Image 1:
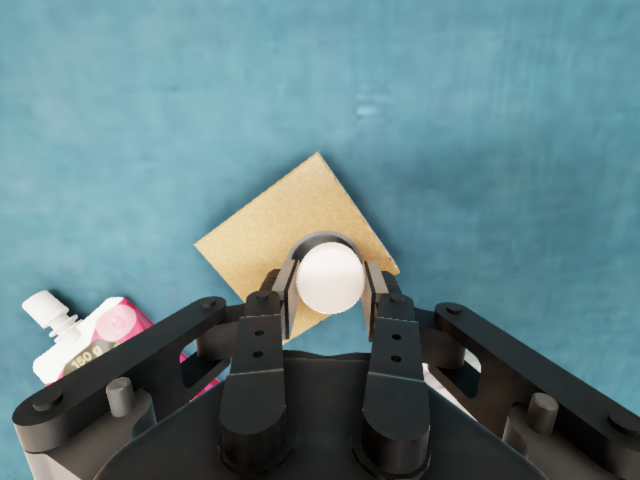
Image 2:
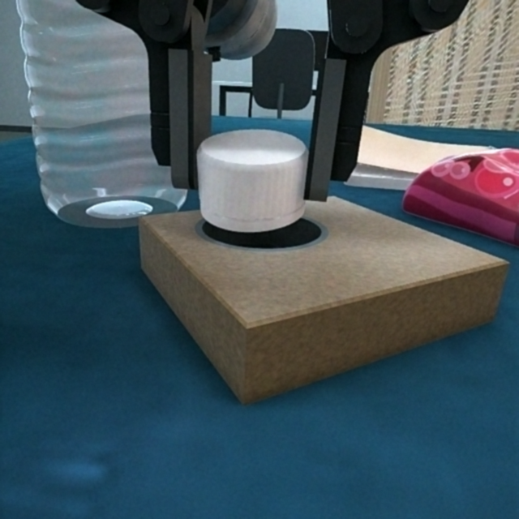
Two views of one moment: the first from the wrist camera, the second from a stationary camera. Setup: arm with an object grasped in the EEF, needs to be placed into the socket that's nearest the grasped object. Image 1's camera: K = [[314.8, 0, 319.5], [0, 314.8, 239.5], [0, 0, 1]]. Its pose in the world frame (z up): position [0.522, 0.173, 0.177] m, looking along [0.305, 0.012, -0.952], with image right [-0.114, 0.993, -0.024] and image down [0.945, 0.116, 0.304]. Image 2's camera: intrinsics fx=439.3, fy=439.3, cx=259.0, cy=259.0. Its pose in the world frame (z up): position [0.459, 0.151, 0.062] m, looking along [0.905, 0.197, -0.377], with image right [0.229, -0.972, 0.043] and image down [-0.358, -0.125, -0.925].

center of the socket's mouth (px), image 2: (261, 227)
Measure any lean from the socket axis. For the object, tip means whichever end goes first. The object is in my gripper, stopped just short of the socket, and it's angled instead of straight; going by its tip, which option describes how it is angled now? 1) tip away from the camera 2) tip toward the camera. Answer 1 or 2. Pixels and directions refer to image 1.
1
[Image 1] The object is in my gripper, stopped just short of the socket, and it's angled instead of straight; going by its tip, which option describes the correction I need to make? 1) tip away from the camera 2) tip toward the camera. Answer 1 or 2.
2
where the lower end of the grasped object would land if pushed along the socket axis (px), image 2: (251, 226)
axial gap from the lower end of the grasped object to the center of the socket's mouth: 5.9 mm
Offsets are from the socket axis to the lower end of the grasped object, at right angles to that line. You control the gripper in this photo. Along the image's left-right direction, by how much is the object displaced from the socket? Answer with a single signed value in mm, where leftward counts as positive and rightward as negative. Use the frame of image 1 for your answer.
-3.3 mm
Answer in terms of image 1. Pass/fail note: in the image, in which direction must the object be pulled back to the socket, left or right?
Left
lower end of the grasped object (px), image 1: (330, 272)
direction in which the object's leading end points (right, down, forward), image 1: [0.03, -0.11, 0.99]
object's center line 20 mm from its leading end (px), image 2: (253, 146)
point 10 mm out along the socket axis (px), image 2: (263, 196)
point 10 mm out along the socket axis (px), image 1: (323, 274)
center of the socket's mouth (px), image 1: (324, 267)
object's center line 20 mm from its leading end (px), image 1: (330, 281)
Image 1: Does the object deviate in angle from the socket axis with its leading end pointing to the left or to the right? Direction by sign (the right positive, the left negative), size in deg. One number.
1
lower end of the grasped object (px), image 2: (252, 208)
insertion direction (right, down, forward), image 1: [0.02, -0.30, 0.95]
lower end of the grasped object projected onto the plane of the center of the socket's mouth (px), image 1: (330, 267)
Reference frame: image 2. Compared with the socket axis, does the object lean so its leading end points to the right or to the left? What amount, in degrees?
right, 1°
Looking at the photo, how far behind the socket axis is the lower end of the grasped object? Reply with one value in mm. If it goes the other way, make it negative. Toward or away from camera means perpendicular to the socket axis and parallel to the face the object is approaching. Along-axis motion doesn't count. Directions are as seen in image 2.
0.7
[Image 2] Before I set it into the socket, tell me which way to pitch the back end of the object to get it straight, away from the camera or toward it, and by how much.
Away from the camera by 11°
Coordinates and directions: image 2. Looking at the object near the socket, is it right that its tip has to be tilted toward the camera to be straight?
Yes
